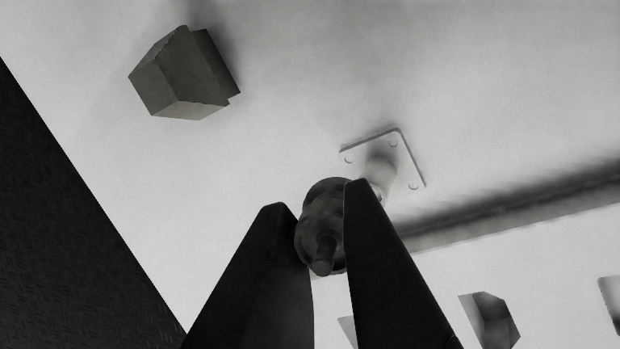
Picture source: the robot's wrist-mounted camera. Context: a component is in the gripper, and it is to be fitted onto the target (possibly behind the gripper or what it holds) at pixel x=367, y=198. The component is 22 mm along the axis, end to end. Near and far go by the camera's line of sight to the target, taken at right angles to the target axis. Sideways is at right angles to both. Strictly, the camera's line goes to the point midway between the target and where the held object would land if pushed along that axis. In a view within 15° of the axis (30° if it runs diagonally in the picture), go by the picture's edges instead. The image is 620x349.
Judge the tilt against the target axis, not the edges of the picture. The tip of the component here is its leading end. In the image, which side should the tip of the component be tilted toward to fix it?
Right
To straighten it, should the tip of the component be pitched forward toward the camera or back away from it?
The tip should be pitched forward toward the camera.
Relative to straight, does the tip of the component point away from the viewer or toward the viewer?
away
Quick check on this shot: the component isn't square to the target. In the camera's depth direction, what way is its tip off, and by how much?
Away from the camera, 5°
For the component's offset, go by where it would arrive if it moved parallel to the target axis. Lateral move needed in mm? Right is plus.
4.7 mm
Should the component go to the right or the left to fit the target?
It should go to the right.
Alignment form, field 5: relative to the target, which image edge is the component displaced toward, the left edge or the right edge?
Left edge
